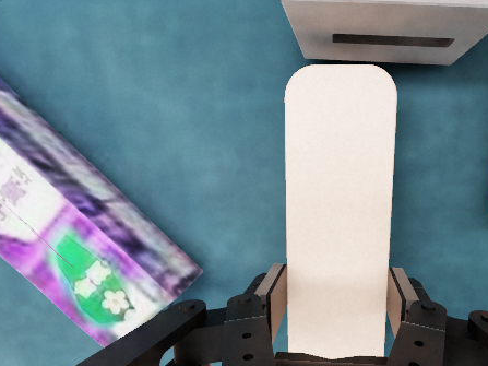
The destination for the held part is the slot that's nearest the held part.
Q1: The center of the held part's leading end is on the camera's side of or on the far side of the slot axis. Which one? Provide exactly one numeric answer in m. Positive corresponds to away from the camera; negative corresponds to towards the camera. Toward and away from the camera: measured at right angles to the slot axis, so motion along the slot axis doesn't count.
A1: -0.0076
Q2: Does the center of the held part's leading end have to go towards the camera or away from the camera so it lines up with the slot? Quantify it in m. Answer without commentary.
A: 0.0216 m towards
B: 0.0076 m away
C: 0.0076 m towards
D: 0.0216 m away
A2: B
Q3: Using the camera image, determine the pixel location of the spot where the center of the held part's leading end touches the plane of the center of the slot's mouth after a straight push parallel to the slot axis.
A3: (342, 33)
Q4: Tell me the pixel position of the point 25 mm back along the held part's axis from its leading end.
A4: (339, 124)
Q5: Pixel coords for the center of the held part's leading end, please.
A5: (340, 66)
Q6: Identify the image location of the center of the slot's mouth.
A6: (391, 40)
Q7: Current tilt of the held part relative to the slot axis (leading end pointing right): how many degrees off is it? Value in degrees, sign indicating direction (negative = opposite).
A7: -3
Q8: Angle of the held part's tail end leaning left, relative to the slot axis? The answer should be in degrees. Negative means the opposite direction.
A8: -3
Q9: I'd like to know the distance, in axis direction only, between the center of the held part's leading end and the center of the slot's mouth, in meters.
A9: 0.0134
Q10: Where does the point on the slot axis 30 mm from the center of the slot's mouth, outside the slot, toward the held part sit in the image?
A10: (384, 109)
